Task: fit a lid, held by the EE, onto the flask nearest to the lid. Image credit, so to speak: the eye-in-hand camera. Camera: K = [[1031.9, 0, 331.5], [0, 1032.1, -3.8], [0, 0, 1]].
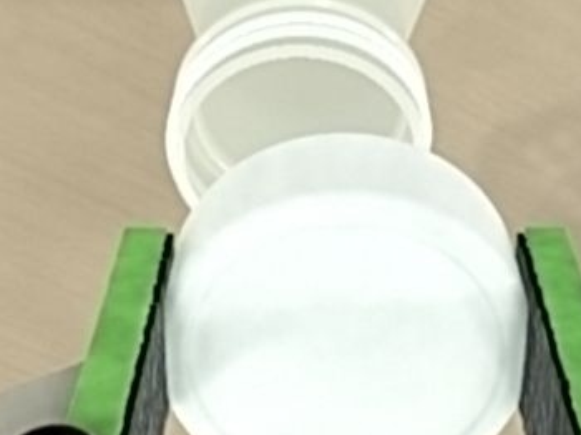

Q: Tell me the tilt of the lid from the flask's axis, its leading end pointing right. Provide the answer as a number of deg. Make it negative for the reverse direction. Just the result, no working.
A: 1
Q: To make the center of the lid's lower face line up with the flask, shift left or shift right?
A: Left
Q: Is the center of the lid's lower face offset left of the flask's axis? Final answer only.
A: No
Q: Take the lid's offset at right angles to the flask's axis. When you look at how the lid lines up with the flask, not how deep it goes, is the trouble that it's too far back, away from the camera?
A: Yes
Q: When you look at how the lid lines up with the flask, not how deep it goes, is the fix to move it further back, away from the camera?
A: No
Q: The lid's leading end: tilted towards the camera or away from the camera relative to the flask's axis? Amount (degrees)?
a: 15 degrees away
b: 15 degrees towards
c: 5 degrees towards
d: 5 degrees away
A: d
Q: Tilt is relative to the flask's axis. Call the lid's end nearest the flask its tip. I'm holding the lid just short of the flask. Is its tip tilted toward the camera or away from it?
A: Away from the camera.
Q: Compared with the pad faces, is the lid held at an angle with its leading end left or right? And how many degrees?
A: 0 degrees
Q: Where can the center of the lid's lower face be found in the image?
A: (343, 281)
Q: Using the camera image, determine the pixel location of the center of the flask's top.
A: (301, 158)
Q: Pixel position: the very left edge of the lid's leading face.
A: (172, 282)
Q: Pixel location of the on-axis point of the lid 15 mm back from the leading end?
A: (344, 344)
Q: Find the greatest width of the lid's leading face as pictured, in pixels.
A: 340 px
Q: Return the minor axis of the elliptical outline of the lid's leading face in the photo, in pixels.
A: 284 px
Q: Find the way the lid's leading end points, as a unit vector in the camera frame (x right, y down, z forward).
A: [-0.01, -0.36, 0.93]
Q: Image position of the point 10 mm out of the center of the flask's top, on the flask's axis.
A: (300, 193)
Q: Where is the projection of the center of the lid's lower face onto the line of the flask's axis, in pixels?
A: (299, 245)
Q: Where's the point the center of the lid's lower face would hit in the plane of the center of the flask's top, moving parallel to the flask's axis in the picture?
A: (340, 191)
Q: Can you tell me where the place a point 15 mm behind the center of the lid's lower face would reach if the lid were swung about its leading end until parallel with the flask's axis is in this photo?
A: (345, 351)
